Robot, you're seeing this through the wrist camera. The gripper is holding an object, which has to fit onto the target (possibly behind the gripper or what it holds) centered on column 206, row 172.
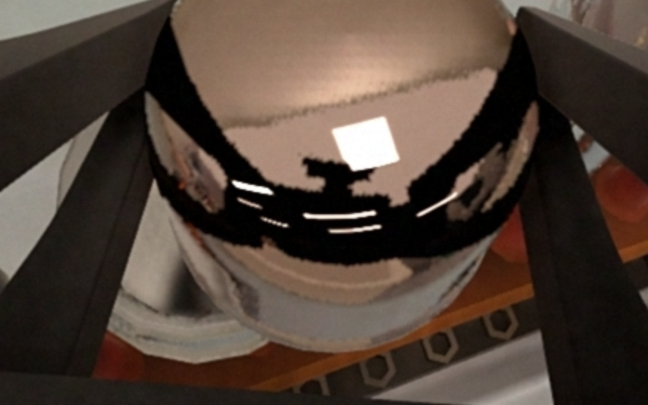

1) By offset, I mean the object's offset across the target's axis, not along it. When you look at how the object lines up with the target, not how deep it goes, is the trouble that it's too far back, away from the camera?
No
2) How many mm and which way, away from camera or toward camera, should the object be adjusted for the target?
4.3 mm away from the camera.
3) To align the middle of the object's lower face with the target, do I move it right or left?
Left
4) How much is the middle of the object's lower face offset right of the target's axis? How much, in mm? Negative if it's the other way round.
+21.7
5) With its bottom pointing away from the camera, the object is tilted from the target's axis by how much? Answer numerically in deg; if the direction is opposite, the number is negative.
-1
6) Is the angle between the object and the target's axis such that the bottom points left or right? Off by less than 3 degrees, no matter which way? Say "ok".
ok
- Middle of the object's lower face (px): (333, 166)
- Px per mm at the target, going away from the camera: 5.6
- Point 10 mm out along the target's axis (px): (199, 151)
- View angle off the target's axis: 21 degrees
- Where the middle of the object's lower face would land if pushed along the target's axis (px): (333, 175)
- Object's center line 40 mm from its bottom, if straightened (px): (344, 52)
